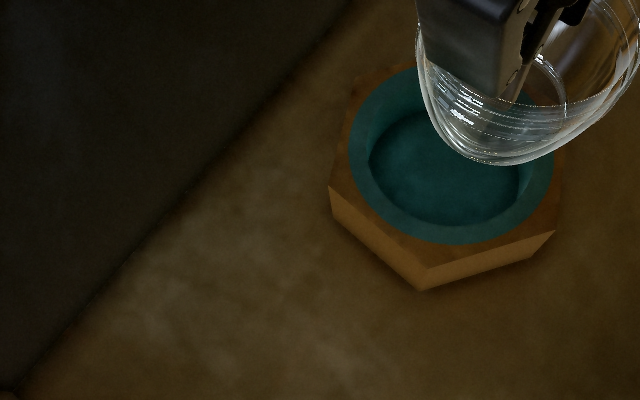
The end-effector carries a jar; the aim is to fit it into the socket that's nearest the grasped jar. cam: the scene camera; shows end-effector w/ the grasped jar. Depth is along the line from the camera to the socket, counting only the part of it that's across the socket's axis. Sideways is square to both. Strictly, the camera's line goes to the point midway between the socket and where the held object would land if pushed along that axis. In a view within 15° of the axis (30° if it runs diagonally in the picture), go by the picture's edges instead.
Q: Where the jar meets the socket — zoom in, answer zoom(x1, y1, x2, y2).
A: zoom(250, 0, 630, 380)
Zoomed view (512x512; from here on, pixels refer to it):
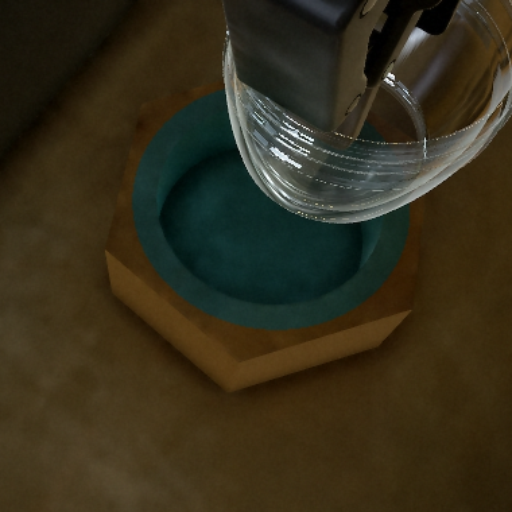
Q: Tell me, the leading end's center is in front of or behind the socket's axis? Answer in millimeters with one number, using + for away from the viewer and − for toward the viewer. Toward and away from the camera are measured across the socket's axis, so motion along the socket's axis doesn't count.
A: 22.1
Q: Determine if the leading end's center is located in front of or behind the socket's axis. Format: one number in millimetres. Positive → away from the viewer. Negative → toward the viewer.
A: 22.1
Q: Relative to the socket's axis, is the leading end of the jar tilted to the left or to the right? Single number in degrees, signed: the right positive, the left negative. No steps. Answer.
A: -1
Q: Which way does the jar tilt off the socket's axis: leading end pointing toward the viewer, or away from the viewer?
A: Toward
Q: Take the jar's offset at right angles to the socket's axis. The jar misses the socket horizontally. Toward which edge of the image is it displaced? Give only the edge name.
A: right
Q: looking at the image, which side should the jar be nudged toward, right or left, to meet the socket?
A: left
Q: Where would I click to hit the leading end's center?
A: x=331, y=143
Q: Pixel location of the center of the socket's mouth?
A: x=268, y=198
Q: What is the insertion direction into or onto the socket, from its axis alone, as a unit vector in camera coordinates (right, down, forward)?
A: [0.08, 0.36, 0.93]
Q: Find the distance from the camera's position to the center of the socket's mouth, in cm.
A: 29.9 cm
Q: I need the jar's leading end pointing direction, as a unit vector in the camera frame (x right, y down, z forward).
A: [0.05, 0.38, 0.92]
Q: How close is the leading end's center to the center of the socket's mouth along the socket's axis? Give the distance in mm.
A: 12.2 mm
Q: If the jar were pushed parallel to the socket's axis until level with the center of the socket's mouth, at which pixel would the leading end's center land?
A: x=324, y=159
